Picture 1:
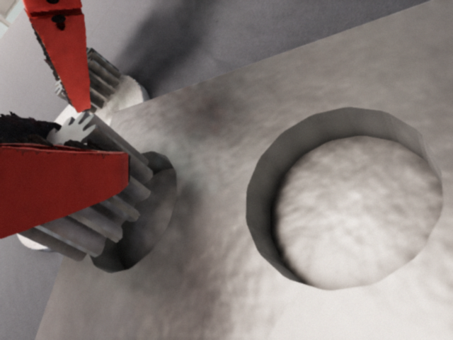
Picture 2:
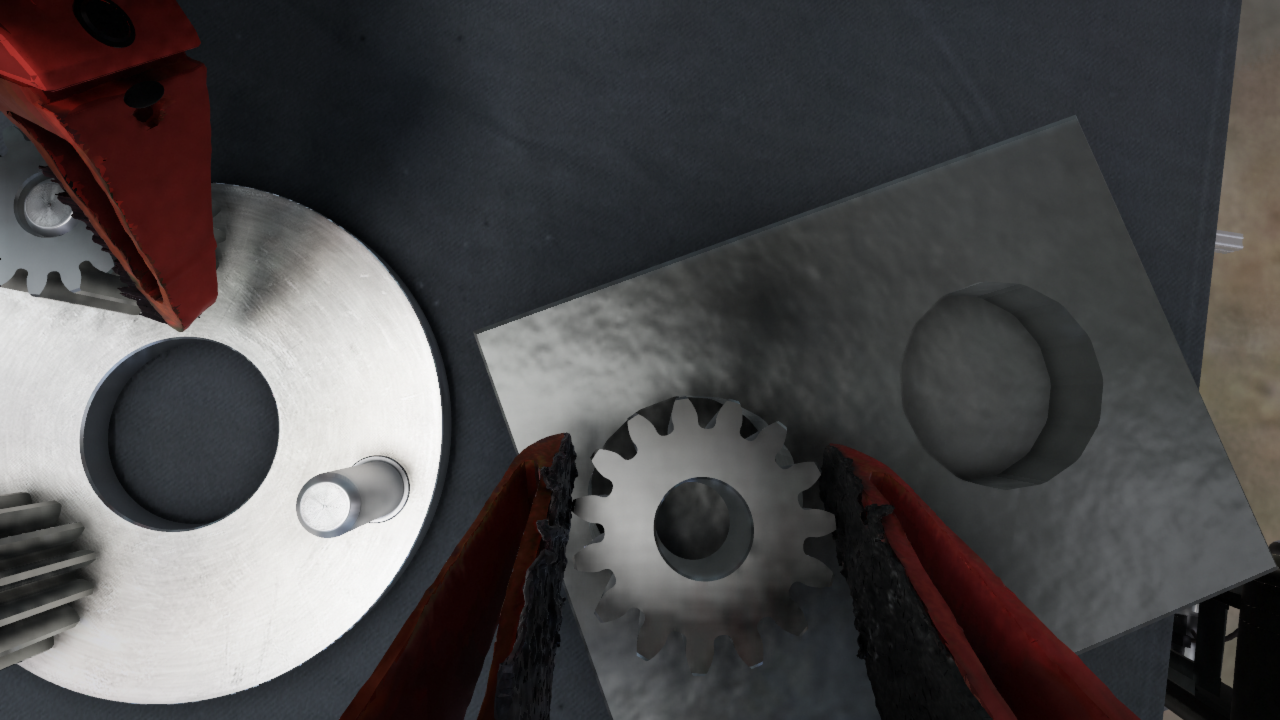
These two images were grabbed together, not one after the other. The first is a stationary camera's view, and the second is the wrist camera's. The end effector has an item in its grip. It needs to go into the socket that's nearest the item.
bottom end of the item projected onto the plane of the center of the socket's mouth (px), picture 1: (123, 211)
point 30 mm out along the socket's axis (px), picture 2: (721, 536)
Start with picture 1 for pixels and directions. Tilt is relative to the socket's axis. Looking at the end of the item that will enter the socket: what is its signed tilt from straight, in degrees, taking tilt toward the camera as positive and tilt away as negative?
3°
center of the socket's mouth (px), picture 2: (695, 503)
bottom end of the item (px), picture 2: (692, 520)
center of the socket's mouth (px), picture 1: (128, 207)
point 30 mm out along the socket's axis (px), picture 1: (52, 174)
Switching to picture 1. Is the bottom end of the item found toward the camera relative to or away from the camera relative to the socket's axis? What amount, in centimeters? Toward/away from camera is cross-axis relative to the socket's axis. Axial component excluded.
away, 0.19 cm
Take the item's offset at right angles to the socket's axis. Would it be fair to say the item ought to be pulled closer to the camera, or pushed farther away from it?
pulled
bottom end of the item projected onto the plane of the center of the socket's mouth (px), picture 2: (687, 512)
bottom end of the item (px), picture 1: (107, 204)
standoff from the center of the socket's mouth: 0.74 cm
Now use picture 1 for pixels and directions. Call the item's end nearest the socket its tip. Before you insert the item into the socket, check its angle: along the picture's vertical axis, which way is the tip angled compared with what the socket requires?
Down
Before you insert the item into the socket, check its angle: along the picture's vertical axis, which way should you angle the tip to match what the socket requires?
Up
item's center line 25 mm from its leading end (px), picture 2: (703, 528)
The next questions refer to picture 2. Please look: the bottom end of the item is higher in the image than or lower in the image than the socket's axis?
lower
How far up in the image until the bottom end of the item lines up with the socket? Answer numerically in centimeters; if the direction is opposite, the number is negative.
0.20
